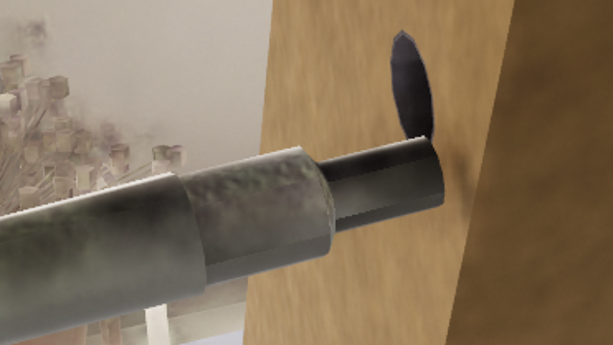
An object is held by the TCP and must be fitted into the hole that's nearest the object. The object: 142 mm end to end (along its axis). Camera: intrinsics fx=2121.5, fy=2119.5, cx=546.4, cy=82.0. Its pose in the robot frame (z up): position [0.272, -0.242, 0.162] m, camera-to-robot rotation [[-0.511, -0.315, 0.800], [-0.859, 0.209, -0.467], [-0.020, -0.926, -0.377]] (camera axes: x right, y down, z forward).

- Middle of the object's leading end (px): x=431, y=171
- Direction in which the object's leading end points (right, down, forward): [0.91, -0.22, 0.35]
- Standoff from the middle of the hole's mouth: 1.9 mm
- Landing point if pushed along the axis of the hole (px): x=452, y=167

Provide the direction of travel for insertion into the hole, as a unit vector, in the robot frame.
[-0.13, -0.99, 0.00]

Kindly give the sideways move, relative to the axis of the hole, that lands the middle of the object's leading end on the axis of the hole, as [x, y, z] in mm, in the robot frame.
[9.4, -1.2, 3.0]

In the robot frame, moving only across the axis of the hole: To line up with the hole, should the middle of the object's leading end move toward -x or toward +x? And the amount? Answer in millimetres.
9.4 mm +x

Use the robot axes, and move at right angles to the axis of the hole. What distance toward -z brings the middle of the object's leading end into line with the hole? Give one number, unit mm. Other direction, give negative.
-3.0

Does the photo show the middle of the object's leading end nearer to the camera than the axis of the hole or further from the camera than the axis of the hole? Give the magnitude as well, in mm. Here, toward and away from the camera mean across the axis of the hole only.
7.4 mm nearer

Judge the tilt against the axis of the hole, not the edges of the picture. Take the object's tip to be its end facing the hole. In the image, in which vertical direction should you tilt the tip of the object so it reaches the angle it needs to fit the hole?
Down

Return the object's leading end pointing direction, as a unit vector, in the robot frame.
[-0.12, -0.99, 0.05]
